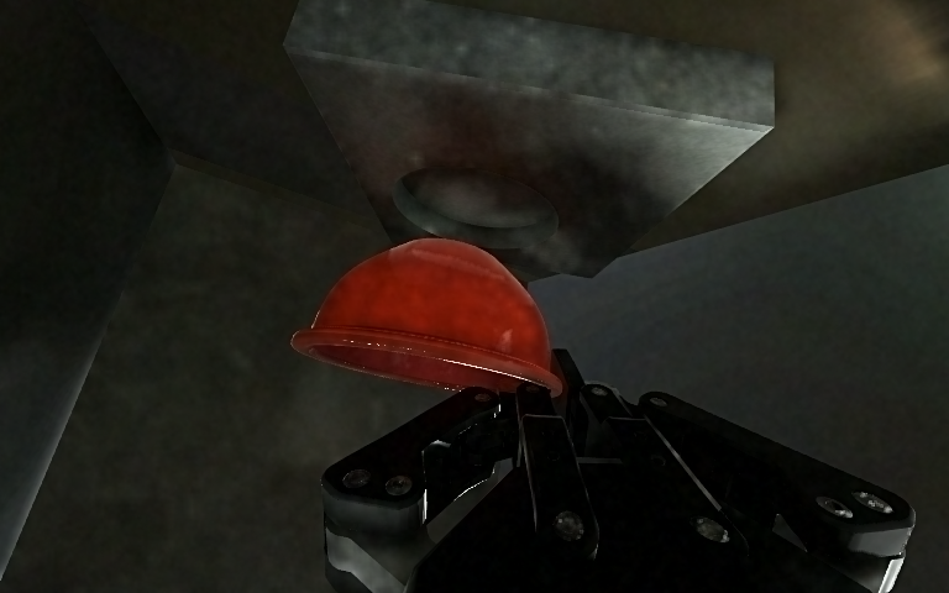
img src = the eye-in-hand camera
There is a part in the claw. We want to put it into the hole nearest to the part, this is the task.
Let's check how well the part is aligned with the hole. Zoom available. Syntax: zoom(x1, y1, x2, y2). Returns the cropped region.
zoom(320, 80, 670, 430)
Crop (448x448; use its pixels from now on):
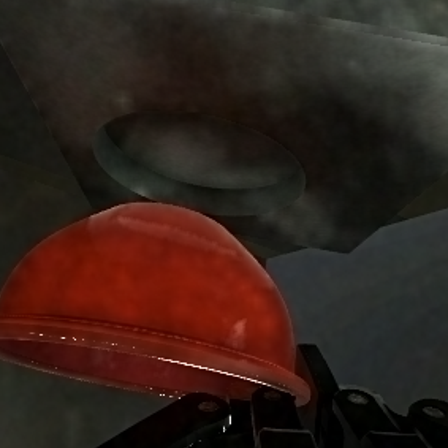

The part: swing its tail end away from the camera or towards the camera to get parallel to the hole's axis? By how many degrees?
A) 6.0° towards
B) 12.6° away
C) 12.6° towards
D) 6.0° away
D

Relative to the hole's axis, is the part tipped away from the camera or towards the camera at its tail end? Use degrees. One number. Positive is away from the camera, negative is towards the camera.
-6.0

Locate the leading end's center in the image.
[168, 233]

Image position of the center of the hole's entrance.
[198, 174]

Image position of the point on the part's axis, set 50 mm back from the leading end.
[141, 369]

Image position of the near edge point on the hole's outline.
[212, 115]

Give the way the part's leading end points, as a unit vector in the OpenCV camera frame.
[0.16, -0.93, 0.33]

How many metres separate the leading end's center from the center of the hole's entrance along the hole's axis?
0.0252 m

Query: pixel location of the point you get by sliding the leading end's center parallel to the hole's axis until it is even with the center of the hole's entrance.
[181, 171]
